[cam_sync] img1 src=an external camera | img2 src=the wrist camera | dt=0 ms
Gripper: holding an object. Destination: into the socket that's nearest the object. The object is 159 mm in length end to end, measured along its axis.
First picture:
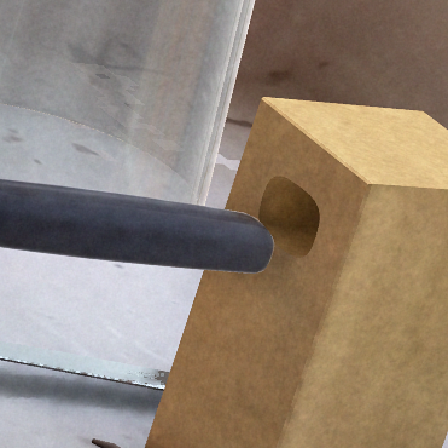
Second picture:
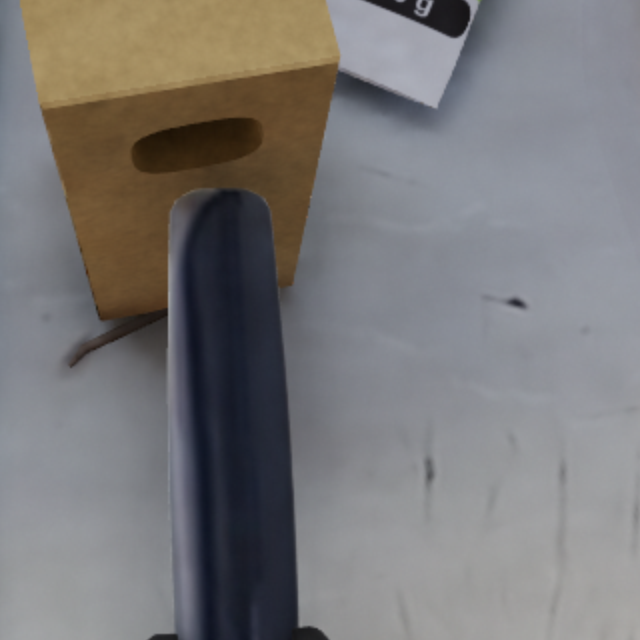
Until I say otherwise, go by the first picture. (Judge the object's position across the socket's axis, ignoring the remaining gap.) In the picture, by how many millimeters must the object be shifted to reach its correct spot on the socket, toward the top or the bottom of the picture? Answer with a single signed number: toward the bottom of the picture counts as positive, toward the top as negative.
-4.8 mm
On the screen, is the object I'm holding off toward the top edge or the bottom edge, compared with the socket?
bottom
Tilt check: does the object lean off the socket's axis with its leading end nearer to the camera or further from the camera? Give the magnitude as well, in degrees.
Nearer, 10°
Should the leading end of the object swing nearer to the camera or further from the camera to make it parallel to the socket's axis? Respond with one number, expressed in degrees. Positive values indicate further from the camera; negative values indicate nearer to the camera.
+10
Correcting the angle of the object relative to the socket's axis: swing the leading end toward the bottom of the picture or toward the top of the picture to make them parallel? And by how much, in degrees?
Up, 3°
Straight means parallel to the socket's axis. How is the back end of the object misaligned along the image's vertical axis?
Tilted up
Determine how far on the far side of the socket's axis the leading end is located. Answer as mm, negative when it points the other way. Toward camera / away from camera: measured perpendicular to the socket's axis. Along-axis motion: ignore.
+0.2
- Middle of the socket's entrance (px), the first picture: (288, 216)
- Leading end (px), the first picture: (266, 245)
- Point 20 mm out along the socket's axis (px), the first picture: (189, 210)
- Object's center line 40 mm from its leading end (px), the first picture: (41, 219)
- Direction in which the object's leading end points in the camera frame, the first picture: [0.87, 0.09, 0.48]
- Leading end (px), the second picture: (219, 192)
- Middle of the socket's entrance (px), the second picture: (197, 146)
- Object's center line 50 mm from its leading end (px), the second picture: (235, 607)
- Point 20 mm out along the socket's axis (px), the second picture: (233, 301)
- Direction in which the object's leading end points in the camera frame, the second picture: [-0.05, -0.97, 0.24]
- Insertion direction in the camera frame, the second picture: [-0.23, -0.94, 0.24]
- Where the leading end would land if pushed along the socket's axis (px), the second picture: (212, 161)
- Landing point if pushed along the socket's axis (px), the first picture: (286, 246)
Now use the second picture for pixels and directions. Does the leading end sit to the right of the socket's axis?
Yes
